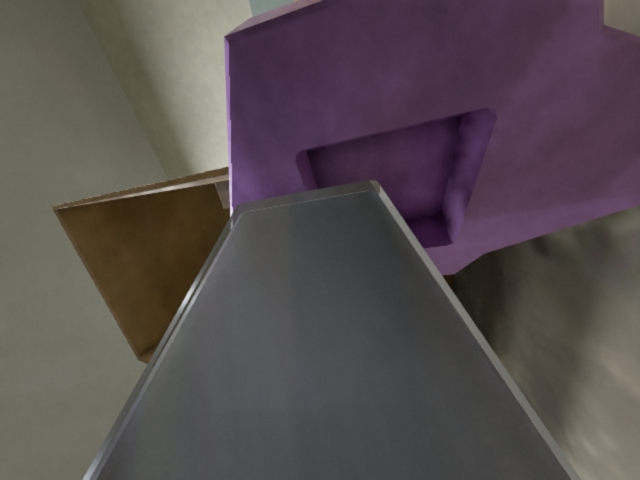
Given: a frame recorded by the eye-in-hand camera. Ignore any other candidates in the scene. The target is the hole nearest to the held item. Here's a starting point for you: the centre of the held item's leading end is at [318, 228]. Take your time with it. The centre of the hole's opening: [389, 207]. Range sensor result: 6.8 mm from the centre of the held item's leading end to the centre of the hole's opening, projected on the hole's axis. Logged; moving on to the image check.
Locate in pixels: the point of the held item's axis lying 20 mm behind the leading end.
[324, 311]

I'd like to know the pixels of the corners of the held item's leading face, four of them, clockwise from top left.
[230, 203], [382, 176], [376, 244], [283, 257]

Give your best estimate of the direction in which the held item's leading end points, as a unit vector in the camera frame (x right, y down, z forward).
[-0.06, -0.90, 0.43]

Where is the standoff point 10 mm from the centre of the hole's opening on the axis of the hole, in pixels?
[396, 236]

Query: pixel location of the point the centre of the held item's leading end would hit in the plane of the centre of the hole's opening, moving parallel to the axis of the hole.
[319, 209]

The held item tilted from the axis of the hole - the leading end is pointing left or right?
Left

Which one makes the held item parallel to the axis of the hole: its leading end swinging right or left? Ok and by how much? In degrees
2 degrees right

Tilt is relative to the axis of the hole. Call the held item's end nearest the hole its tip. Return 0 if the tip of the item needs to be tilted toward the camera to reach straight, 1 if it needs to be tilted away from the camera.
1

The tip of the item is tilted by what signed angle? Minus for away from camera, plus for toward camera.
+15°

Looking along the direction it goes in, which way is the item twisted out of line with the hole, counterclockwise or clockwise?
It's twisted 3° clockwise out of line.

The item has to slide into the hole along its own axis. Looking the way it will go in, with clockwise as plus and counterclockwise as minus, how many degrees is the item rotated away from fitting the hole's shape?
+3°

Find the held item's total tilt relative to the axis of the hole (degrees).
15
